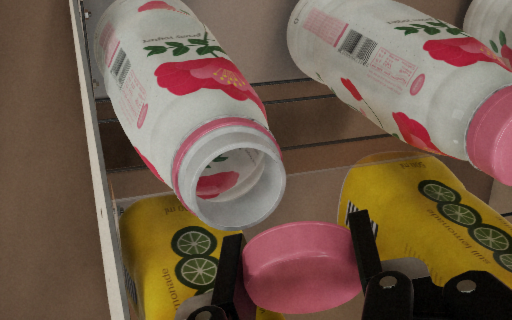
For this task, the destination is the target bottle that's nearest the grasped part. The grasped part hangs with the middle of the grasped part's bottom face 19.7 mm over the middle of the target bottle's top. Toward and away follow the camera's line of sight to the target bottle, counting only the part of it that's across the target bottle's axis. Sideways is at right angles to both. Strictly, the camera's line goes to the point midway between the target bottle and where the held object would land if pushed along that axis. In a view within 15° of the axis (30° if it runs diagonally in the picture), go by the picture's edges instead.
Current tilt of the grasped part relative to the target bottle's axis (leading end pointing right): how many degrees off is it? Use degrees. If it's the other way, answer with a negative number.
23
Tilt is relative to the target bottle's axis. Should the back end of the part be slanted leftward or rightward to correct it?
It should be slanted rightward.
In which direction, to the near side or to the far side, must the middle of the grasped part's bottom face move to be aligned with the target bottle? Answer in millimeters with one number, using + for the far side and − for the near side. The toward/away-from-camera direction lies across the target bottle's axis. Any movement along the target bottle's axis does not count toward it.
-22.6
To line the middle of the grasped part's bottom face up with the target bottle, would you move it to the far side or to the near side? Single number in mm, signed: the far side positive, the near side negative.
-22.6
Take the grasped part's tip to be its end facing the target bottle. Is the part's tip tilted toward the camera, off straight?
Yes.
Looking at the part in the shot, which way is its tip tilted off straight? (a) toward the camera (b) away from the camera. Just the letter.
a
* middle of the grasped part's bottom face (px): (301, 254)
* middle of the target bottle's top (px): (239, 188)
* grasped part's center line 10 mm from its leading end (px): (304, 281)
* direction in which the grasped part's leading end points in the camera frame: [-0.06, -0.76, 0.65]
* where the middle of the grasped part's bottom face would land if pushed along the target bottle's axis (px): (280, 224)
